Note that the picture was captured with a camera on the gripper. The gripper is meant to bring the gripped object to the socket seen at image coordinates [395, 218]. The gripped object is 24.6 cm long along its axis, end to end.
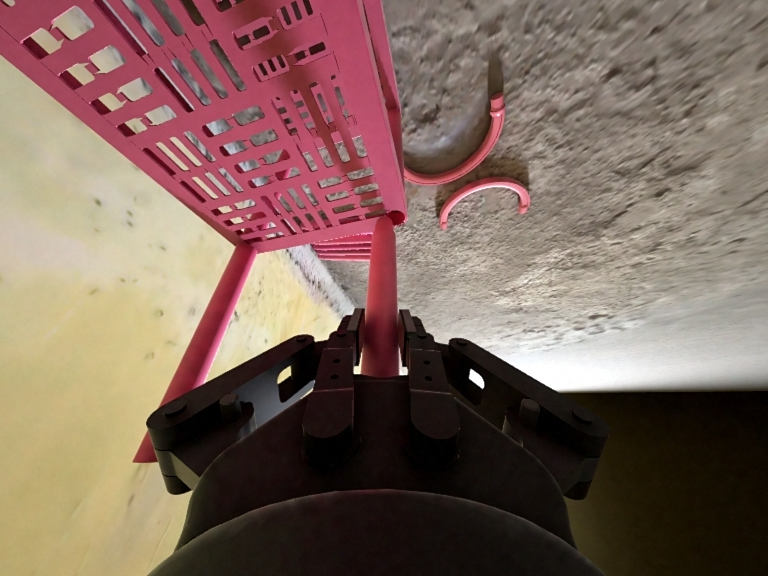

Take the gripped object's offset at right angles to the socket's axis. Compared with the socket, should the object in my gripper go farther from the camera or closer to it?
It should go closer to the camera.
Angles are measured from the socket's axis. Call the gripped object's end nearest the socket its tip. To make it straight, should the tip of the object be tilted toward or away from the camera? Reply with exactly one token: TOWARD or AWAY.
TOWARD
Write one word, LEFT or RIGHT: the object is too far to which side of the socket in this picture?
LEFT
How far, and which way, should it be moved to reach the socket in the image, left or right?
12.3 mm right
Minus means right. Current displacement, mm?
12.3 mm
